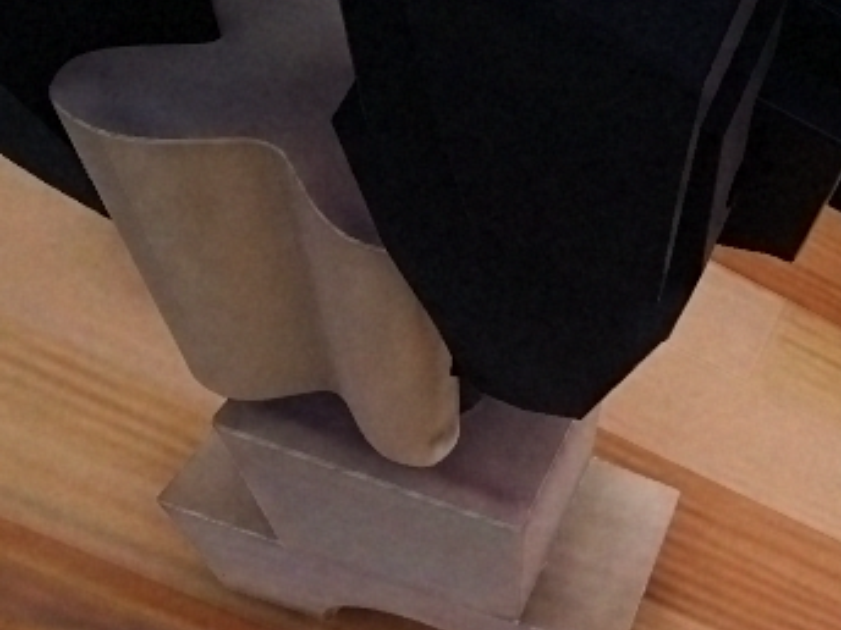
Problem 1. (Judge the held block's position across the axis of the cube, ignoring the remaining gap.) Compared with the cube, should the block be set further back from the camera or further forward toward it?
Further forward

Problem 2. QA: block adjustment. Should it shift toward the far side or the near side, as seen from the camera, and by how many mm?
Near side, 2 mm

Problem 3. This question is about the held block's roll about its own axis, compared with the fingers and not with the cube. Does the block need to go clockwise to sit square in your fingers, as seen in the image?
Yes

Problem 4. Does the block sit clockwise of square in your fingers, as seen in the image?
No

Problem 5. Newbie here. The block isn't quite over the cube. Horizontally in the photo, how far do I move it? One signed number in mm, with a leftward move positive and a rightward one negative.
-6 mm

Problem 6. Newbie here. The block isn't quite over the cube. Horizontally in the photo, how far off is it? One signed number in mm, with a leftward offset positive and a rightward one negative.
+6 mm
